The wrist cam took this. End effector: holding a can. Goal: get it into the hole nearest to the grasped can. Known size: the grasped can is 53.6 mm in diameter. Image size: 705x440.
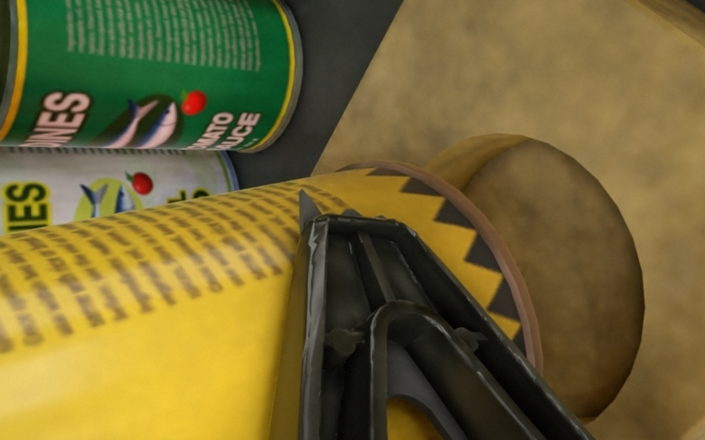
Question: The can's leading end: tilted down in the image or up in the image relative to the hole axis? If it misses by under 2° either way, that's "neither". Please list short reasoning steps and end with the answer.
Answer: Leading end at (399, 325)
30 mm back along its center line: (246, 385)
If it were straight, that would be at (246, 356)
The difference has a component of 28.3 px down in the image
At about 7.57 px/mm, that's 28.3 / 7.57 = 3.7 mm
Its rear end leans asin(3.7 / 30) = 7° that way, so its leading end points up in the image
Answer: Up
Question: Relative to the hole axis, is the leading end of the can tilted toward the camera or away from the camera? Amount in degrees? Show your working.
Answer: If it were straight, the can would be seen about 44° from end-on
It's seen about 47° from end-on
Its rear end leans 47 - 44 = 3° away from the camera, so its leading end points toward the camera
Answer: 3° toward
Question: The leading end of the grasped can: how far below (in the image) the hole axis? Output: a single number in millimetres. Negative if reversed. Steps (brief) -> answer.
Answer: Leading end at (399, 325), hole at (494, 287)
Gap along the axis ≈ 22.6 mm
Pushed straight in, it lands at (484, 307)
Its miss has a component of 18.3 px down in the image
Scale that way ≈ 5.63 px/mm
Offset = 18.3 / 5.63 = 3.3 mm
Answer: 3.3
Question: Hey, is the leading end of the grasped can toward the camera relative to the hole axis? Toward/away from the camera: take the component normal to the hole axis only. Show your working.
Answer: Leading end at (399, 325), hole at (494, 287)
Gap along the axis ≈ 22.6 mm
Pushed straight in, it lands at (484, 307)
Its miss has a component of 14.6 px away from the camera
Scale that way ≈ 4.52 px/mm
Offset = 14.6 / 4.52 = 3.2 mm
Answer: No
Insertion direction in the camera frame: [0.74, -0.03, 0.67]
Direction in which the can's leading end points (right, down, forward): [0.74, -0.17, 0.65]
